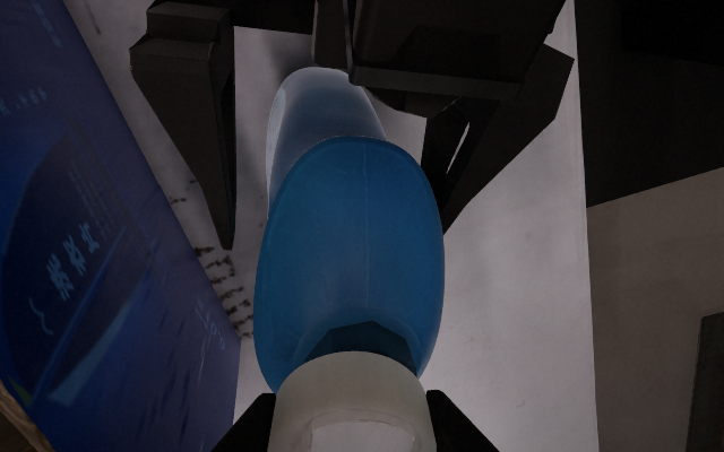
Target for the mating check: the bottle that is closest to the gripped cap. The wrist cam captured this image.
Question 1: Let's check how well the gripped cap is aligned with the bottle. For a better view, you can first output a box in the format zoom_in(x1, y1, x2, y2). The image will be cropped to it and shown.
zoom_in(200, 152, 500, 452)
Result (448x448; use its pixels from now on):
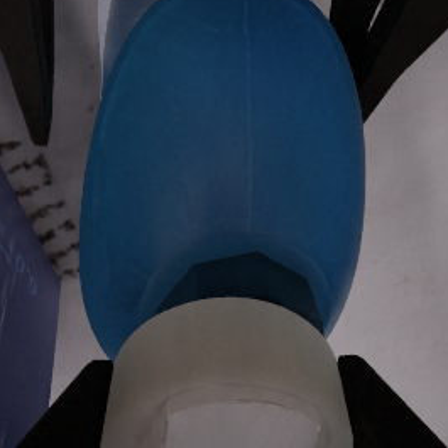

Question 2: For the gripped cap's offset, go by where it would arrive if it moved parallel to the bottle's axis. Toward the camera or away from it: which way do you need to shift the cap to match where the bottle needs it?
Away

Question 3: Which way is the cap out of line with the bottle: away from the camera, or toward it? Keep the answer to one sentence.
It is out of line toward the camera.

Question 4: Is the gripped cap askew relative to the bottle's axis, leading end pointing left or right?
Right

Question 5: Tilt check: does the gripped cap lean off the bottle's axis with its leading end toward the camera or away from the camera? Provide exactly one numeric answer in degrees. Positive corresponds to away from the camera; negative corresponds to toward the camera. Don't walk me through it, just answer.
-1

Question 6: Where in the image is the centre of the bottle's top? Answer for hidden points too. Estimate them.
(246, 365)

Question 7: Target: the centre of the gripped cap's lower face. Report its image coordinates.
(225, 385)

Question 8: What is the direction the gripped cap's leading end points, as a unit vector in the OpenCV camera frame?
[-0.04, -0.45, 0.89]

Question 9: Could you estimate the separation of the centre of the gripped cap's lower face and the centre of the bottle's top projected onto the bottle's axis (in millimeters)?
8.4

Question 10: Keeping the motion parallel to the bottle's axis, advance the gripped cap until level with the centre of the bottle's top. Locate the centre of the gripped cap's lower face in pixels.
(218, 343)
